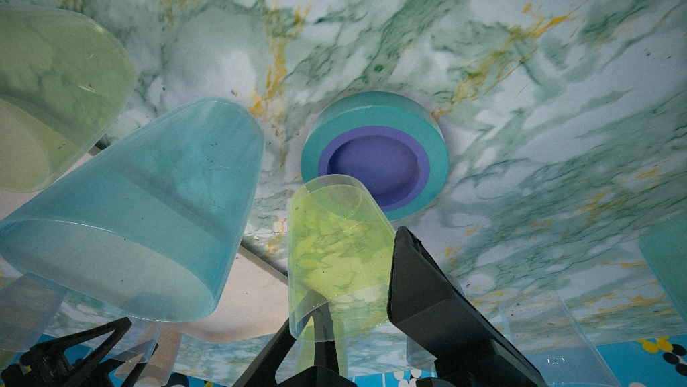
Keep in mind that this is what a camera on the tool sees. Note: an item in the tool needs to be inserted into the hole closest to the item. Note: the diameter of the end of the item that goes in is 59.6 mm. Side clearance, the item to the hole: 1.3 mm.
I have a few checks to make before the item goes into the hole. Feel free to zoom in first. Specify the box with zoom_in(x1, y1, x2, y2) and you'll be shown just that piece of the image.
zoom_in(130, 50, 450, 370)
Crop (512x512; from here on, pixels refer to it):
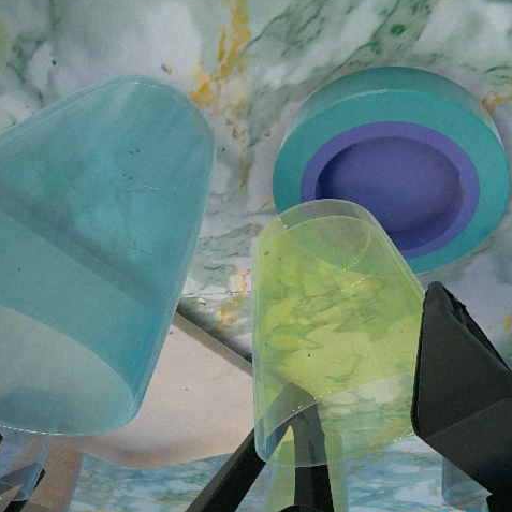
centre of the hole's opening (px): [388, 200]
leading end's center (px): [316, 242]
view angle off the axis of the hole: 39 deg
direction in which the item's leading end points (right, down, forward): [-0.27, -0.72, 0.64]
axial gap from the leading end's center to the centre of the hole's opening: 9.3 mm
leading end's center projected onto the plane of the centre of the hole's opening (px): [318, 228]
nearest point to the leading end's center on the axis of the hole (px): [388, 215]
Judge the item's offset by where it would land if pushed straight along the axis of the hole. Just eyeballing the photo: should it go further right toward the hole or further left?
It should go further right.
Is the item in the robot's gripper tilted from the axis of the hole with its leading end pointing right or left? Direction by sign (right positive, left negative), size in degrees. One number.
-20
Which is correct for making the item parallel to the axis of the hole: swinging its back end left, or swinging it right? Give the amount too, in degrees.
20 deg left
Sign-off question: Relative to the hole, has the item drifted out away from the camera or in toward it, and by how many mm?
Out away from the camera, 19.6 mm
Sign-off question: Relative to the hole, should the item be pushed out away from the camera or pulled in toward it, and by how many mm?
In toward the camera, 19.6 mm
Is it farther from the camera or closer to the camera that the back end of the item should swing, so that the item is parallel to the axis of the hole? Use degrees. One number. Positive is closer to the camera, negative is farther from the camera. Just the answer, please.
4
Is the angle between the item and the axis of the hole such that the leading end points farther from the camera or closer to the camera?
closer
